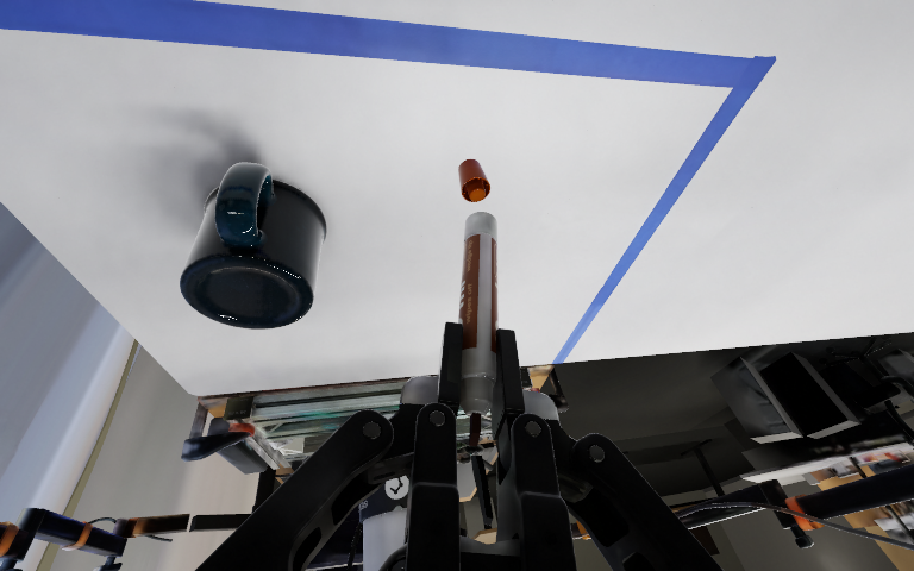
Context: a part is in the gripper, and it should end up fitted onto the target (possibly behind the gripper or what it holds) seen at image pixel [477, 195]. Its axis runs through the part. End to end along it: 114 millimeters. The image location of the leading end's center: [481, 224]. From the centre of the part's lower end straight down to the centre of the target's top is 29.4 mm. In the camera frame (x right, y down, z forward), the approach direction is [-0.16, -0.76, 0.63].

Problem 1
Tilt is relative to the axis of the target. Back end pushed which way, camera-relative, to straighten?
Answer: Away from the camera.

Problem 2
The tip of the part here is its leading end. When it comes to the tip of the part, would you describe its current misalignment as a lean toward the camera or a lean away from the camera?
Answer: Away

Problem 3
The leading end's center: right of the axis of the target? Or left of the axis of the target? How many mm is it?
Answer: Left, 2.8 mm

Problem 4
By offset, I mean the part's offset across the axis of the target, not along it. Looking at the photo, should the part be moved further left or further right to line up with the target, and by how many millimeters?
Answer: Further right, 2.8 mm

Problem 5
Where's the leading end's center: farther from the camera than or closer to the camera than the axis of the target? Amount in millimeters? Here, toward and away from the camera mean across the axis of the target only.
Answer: Closer, 4.4 mm

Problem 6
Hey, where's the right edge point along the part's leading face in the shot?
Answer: [497, 221]

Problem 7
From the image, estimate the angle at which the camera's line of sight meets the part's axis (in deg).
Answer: 41 deg

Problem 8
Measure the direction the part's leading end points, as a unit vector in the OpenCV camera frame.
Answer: [0.06, -0.77, 0.64]

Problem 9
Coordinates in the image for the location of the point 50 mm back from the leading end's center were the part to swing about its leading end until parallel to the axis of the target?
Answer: [503, 296]

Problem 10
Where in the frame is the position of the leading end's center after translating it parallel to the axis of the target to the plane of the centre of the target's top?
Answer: [471, 191]
